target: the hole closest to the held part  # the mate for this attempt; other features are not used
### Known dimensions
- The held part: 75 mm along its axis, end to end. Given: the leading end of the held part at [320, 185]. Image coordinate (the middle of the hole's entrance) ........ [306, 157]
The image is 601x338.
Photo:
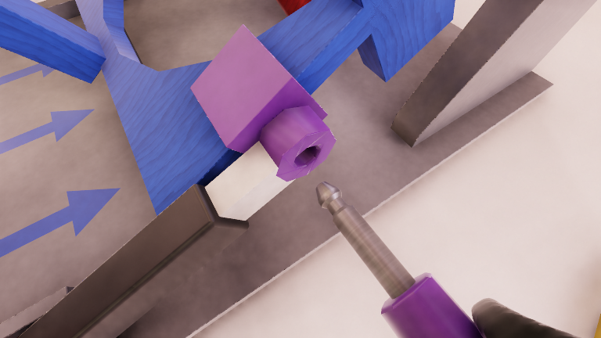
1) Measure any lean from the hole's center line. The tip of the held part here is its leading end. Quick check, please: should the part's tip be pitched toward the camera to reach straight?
Yes
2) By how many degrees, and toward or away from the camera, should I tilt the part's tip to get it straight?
1.6 degrees, toward the camera.
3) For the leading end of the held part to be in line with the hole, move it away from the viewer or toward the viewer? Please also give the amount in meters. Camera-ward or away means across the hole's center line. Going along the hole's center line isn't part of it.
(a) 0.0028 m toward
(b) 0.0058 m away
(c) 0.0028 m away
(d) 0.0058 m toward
d
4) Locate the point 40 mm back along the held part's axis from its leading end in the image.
[410, 299]
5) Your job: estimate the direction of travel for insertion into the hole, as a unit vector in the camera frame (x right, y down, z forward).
[-0.56, -0.72, 0.40]
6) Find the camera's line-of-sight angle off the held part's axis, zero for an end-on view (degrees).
70.3°
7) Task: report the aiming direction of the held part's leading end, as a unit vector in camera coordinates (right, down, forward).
[-0.56, -0.71, 0.43]
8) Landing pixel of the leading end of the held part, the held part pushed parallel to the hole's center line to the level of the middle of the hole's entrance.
[305, 167]
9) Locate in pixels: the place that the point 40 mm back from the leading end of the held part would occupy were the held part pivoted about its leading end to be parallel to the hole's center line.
[410, 298]
